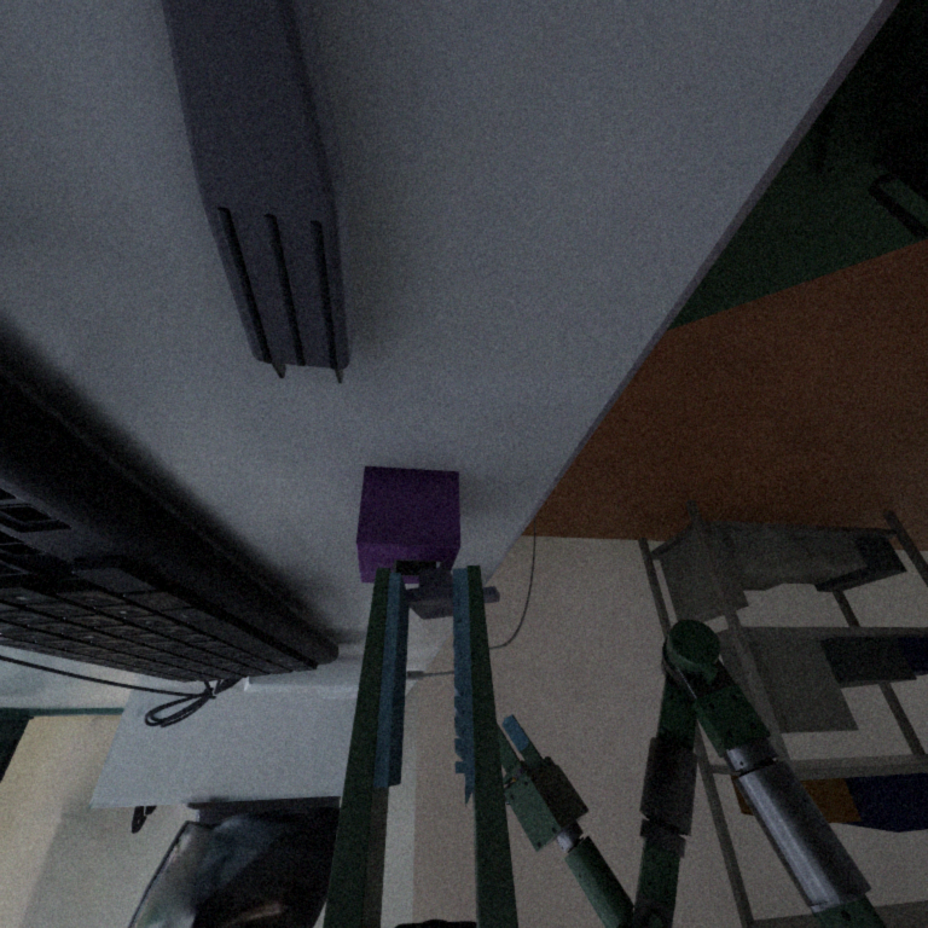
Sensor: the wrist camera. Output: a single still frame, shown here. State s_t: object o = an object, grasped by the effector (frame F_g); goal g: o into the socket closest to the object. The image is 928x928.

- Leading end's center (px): [436, 574]
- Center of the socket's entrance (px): [417, 568]
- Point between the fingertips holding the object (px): [431, 585]
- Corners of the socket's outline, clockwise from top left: [396, 560], [440, 561], [436, 575], [395, 574]
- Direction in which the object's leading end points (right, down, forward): [-0.03, -0.78, 0.63]
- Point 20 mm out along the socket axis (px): [415, 634]
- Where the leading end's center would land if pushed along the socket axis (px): [436, 568]

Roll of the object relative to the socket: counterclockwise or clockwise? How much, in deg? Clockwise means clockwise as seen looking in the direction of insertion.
Counterclockwise, 24°

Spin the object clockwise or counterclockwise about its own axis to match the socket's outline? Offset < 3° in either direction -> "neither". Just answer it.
Clockwise

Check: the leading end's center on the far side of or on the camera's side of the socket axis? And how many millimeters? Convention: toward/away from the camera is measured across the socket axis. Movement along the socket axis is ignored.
Far side, 0.1 mm

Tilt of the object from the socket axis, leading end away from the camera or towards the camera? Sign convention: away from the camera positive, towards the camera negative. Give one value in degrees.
6

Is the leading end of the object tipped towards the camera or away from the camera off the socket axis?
Away

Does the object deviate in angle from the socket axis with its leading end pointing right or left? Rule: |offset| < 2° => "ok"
ok

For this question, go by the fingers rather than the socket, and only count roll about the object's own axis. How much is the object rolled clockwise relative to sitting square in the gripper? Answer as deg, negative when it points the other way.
-15
